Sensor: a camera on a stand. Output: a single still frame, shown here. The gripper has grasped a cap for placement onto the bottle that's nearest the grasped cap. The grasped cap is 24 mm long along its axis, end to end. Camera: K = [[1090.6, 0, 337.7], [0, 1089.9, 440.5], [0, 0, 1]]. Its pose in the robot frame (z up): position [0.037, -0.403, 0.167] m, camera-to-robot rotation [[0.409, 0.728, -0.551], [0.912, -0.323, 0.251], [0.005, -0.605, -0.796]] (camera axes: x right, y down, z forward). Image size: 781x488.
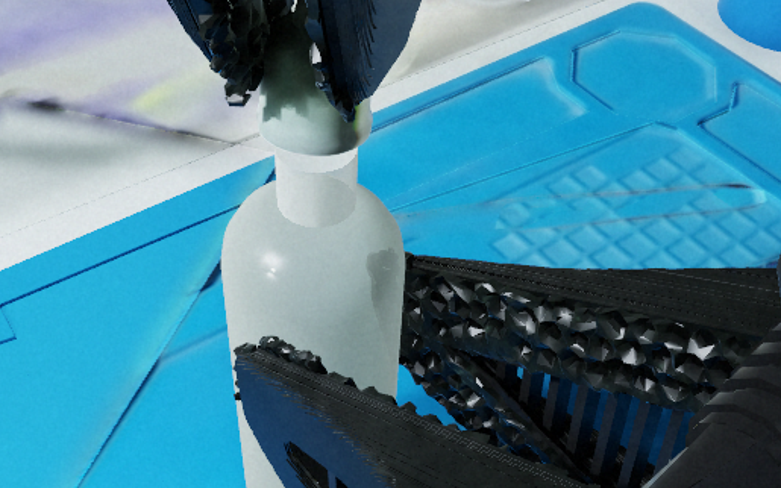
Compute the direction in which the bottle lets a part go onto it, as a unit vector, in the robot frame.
[0.00, 0.00, -1.00]
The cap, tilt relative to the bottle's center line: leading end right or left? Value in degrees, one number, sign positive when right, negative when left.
-2.4
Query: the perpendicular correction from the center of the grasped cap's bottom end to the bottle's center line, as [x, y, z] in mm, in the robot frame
[0.1, 0.2, 0.0]
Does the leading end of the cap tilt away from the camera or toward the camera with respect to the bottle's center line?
toward
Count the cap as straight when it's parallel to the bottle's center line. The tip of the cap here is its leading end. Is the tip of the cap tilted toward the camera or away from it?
toward
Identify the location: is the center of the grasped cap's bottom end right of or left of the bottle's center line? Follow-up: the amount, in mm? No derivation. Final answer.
0 mm
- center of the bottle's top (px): (316, 145)
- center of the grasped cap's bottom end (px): (314, 124)
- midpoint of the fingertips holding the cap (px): (310, 67)
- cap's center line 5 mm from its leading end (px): (315, 88)
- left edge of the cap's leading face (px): (255, 123)
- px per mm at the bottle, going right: 7.7
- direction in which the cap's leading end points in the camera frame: [-0.04, 0.68, 0.73]
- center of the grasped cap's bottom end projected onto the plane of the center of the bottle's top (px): (314, 145)
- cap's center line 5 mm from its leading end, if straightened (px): (313, 91)
